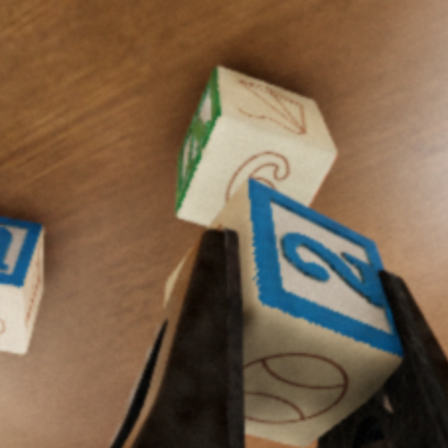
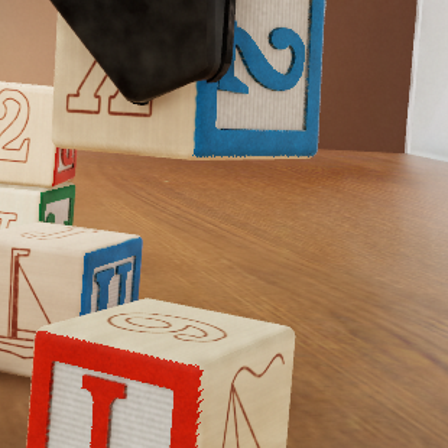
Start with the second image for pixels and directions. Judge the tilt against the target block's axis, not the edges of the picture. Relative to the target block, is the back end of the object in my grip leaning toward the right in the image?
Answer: No
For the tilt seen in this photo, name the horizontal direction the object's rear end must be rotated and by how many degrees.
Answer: Right, 2°
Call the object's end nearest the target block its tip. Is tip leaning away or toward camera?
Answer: toward
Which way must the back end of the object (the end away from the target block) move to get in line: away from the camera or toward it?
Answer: Toward it
